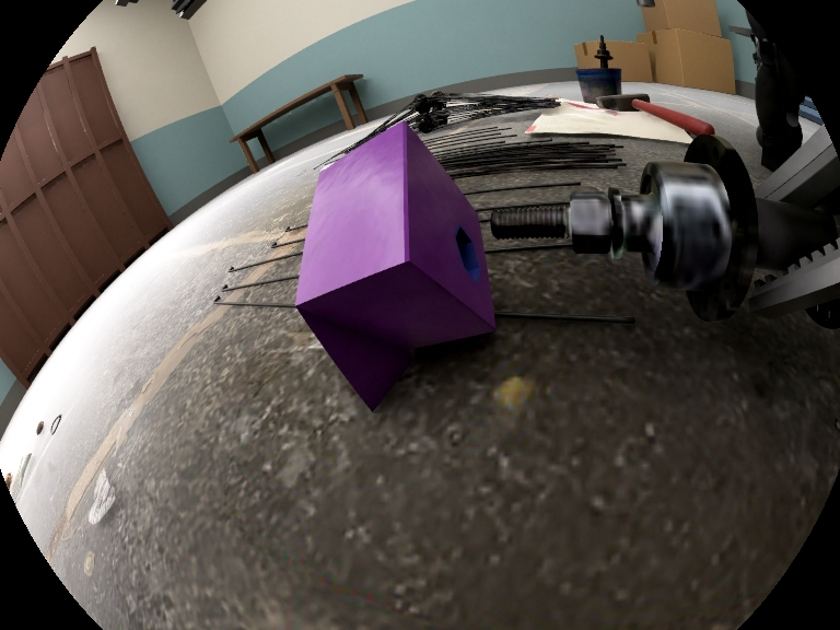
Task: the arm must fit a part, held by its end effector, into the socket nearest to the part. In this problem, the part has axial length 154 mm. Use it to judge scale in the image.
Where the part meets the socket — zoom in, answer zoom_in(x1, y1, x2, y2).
zoom_in(320, 90, 680, 450)
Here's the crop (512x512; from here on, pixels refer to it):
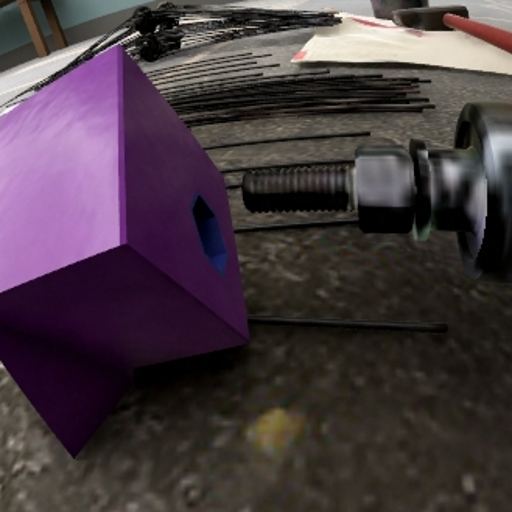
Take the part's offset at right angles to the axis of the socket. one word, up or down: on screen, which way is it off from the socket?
up
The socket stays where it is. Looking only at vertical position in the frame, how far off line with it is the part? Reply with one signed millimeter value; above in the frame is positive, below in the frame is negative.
+4.9 mm
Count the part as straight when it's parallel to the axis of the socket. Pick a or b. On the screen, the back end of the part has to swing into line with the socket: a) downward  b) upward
b
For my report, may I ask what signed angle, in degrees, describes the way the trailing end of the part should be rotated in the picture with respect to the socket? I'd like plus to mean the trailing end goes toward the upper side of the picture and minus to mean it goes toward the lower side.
+15°
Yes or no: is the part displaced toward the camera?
Yes
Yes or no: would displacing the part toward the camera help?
No
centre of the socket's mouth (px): [210, 233]
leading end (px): [246, 192]
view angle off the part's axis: 76°
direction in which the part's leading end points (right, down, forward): [-0.88, -0.04, 0.48]
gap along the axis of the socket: 9.2 mm
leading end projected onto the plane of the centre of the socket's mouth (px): [198, 208]
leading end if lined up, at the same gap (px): [257, 217]
